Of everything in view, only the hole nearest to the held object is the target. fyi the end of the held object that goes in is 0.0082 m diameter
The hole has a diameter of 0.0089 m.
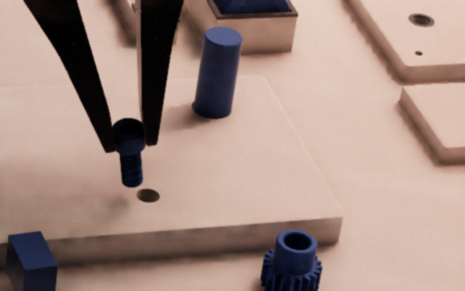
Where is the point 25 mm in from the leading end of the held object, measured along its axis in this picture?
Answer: (129, 134)

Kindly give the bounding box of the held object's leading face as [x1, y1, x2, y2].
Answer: [121, 173, 143, 188]

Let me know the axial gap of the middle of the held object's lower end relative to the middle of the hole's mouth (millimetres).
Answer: 6.2 mm

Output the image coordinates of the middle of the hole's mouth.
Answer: (147, 195)

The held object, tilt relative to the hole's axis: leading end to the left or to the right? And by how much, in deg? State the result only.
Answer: right, 8 degrees

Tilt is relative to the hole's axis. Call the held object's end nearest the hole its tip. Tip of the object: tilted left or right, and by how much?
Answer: Right by 8°

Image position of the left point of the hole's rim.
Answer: (136, 194)

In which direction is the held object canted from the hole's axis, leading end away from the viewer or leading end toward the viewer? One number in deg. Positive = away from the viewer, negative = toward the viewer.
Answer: 11

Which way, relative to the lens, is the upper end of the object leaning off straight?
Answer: Toward the lens

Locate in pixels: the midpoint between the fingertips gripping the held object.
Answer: (134, 147)

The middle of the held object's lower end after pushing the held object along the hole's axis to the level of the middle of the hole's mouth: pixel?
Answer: (130, 194)

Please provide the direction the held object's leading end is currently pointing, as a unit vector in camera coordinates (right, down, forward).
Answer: [0.01, 0.71, 0.70]

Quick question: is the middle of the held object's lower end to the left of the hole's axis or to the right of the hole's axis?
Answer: left

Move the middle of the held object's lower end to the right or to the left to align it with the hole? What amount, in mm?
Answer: right, 6.6 mm

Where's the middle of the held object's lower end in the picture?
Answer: (132, 181)

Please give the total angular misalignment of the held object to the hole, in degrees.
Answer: 14 degrees
